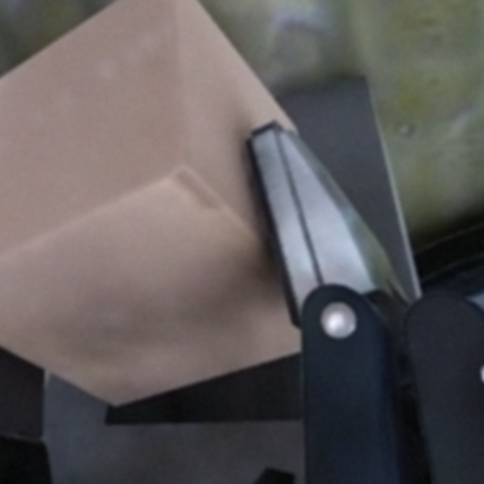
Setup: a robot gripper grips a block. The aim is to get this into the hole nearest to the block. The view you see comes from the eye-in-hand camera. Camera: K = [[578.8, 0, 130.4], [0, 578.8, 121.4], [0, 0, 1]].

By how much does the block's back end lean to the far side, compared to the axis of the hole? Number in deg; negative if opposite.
-4
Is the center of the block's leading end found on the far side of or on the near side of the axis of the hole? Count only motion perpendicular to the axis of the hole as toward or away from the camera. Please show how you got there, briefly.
Leading end at (211, 259), hole at (232, 305)
Gap along the axis ≈ 14.9 mm
Pushed straight in, it lands at (230, 295)
Its miss has a component of 9.8 px to the far side
Scale that way ≈ 3.0 px/mm
Offset = 9.8 / 3.0 = 3.3 mm
So: far side
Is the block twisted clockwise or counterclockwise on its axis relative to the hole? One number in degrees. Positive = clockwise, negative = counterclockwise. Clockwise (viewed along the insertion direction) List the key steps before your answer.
Across its leading end, its midline runs from (117, 296) to (322, 215)
Matched to the hole, that would run from (118, 285) to (325, 227)
So it's rolled about 6° counterclockwise
So: -6
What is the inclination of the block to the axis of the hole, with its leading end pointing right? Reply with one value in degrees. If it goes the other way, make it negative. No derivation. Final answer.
14
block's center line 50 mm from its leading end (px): (85, 149)
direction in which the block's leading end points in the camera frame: [0.60, 0.59, 0.54]
